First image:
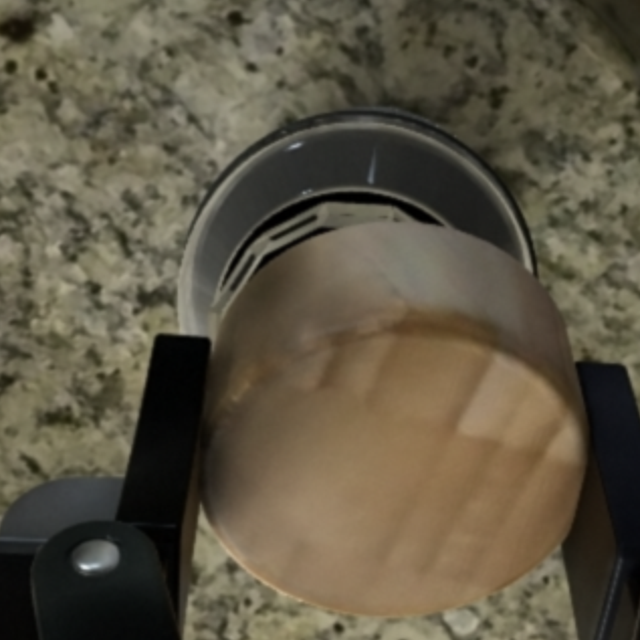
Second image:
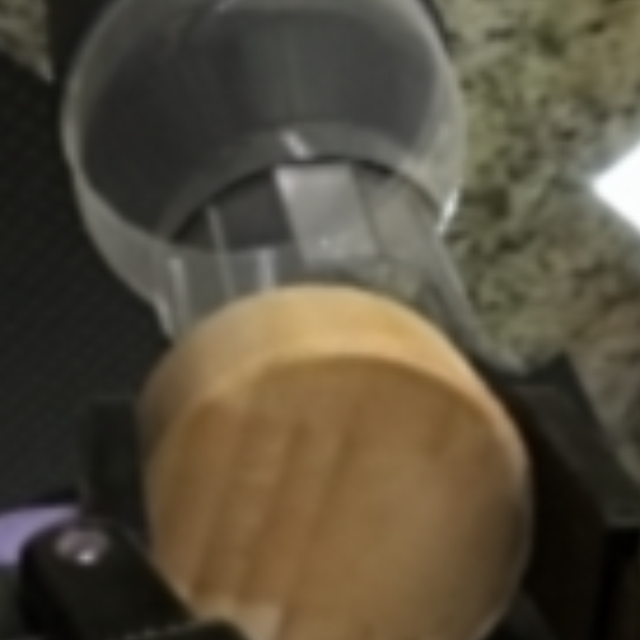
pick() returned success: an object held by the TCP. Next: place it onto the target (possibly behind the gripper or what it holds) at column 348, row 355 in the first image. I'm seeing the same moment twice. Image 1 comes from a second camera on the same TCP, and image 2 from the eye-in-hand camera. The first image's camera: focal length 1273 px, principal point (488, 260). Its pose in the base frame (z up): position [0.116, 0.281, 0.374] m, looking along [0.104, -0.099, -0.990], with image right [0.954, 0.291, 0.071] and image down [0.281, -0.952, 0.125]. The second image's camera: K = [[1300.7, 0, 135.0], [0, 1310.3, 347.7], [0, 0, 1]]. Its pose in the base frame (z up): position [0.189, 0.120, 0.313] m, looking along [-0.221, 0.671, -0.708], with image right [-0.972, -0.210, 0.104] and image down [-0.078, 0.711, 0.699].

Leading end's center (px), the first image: (393, 371)
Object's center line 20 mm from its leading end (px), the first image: (396, 469)
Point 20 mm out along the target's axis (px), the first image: (342, 385)
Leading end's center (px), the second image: (304, 457)
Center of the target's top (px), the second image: (330, 367)
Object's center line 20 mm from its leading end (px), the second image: (331, 525)
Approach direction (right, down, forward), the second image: [-0.10, -0.70, 0.71]
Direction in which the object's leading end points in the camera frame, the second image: [-0.04, -0.33, 0.94]
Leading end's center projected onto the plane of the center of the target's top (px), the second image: (283, 377)
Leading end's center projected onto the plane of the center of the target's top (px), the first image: (394, 350)
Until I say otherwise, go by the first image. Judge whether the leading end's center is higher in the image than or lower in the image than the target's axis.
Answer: Higher
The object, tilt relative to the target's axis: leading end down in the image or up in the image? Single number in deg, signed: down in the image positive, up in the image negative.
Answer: -25.3
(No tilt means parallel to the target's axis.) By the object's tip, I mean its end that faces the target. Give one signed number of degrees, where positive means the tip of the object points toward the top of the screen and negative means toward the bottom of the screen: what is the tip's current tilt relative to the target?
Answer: 25.3
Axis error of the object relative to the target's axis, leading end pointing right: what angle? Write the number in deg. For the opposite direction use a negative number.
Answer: -0.9
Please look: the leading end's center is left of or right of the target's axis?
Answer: Right
